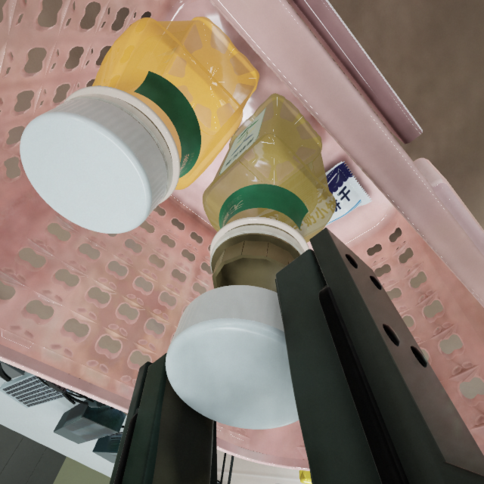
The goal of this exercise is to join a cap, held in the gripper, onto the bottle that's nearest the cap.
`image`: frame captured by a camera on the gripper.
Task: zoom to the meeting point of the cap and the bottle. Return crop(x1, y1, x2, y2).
crop(130, 170, 400, 440)
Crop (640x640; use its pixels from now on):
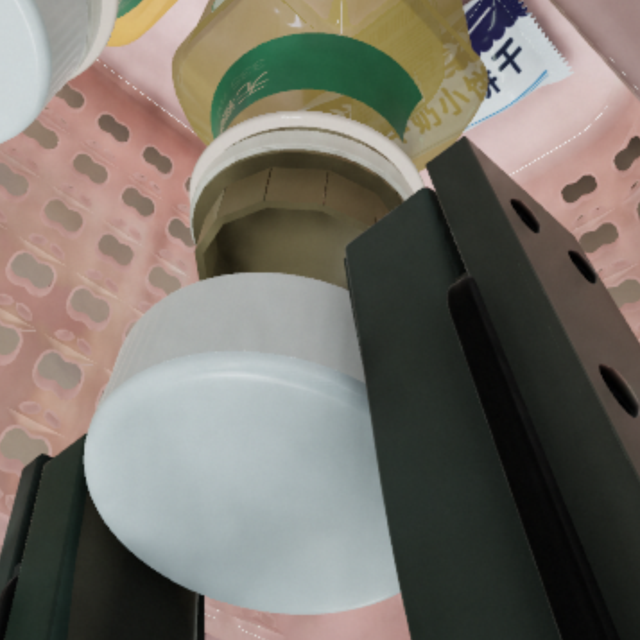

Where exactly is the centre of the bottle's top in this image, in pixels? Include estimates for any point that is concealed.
(296, 278)

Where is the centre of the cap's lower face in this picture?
(278, 407)

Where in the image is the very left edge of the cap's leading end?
(117, 378)

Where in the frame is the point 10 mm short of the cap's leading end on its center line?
(265, 482)

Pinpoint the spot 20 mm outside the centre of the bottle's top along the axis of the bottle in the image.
(281, 391)

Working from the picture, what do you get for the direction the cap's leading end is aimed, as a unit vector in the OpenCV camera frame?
[0.15, -0.45, 0.88]

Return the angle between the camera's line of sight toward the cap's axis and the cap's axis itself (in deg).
48°

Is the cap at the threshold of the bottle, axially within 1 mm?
No

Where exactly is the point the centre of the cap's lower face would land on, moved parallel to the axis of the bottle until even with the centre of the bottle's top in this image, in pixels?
(301, 237)

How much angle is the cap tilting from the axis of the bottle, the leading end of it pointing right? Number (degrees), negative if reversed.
1

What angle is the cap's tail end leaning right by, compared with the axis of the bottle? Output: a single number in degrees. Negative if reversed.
-1

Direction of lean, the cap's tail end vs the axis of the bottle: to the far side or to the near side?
Near side

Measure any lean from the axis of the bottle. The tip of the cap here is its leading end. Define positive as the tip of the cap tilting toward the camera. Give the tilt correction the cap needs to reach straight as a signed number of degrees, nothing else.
12

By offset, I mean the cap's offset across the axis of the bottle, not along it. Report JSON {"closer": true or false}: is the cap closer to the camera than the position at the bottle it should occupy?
{"closer": true}

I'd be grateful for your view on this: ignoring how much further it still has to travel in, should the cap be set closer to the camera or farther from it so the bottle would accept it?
farther
